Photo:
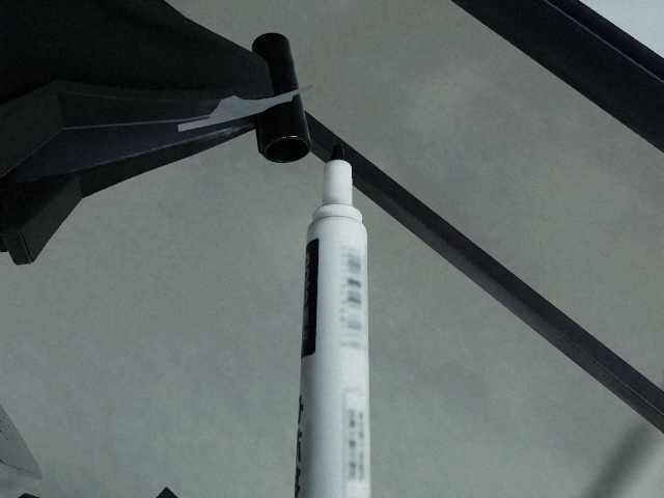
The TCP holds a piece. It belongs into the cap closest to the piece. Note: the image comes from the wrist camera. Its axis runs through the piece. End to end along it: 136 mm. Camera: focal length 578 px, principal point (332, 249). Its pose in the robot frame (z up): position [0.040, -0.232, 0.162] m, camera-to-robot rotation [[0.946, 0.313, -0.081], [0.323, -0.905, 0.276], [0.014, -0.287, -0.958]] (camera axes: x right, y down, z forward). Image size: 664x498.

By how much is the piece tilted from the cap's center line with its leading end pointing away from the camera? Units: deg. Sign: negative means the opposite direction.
+8

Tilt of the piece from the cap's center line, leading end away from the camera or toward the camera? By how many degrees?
Away, 8°

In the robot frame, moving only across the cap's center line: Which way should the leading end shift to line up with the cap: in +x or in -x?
-x

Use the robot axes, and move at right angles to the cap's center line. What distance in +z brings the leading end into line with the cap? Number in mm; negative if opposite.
-7

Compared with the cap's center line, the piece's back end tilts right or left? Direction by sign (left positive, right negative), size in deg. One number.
+10

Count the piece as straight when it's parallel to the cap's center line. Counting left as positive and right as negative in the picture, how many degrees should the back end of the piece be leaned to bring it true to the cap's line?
-10°

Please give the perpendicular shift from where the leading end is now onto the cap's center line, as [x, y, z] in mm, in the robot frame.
[-12.1, -6.9, -6.7]

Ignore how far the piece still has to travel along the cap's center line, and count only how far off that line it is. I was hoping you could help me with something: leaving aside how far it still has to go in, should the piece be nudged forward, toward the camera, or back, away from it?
back

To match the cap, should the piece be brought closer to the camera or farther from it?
Farther

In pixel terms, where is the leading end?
(338, 144)

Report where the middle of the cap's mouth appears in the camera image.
(286, 150)

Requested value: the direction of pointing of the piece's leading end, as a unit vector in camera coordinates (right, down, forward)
[0.02, -0.89, 0.46]

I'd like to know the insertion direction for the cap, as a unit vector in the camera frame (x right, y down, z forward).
[-0.16, -0.93, 0.34]

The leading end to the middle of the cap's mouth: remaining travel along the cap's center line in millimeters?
4 mm

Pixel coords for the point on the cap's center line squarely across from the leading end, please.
(288, 163)

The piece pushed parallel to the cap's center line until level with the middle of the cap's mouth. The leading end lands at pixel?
(335, 131)
